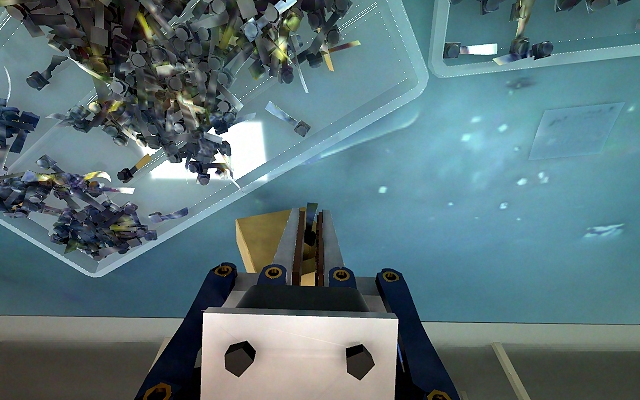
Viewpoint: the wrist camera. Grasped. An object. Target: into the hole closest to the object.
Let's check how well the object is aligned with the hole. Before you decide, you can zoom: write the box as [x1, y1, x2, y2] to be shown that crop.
[240, 170, 340, 270]
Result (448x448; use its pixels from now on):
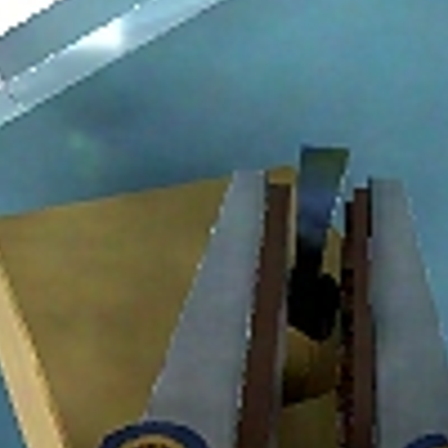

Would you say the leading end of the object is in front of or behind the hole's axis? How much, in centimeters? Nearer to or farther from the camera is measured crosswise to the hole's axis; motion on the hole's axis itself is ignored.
In front, 0.09 cm
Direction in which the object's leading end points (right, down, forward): [-0.15, 0.84, 0.52]
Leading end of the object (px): [309, 322]
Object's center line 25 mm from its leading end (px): [336, 167]

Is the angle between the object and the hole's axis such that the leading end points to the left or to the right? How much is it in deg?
Left, 1°
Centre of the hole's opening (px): [291, 366]

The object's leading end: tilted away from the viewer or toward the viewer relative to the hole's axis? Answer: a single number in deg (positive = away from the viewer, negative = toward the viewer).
-3

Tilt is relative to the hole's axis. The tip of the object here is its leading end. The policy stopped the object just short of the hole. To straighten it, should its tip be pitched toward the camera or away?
Its tip should be pitched away from the camera.
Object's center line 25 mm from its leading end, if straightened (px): [332, 173]
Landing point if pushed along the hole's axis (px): [302, 372]
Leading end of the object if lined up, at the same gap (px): [299, 316]
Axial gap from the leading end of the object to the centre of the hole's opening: 0.95 cm
